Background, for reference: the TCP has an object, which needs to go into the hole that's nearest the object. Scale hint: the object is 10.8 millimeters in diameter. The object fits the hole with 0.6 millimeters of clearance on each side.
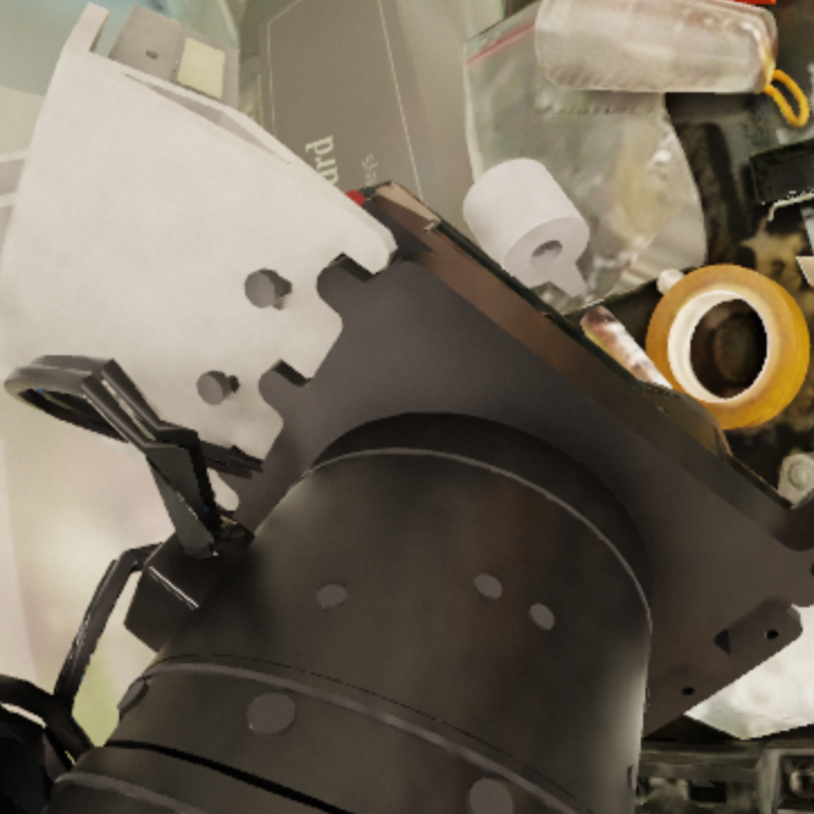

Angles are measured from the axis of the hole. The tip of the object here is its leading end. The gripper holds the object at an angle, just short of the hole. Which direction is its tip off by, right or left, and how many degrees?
Left, 4 degrees

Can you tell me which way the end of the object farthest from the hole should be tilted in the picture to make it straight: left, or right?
Left

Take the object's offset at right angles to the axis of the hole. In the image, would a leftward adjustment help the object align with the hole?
Yes

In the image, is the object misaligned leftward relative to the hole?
No

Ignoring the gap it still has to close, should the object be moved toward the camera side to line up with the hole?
Yes

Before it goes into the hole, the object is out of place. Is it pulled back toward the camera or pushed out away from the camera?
Pushed out

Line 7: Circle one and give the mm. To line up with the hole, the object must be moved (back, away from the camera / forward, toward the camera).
Forward, toward the camera, 7.4 mm
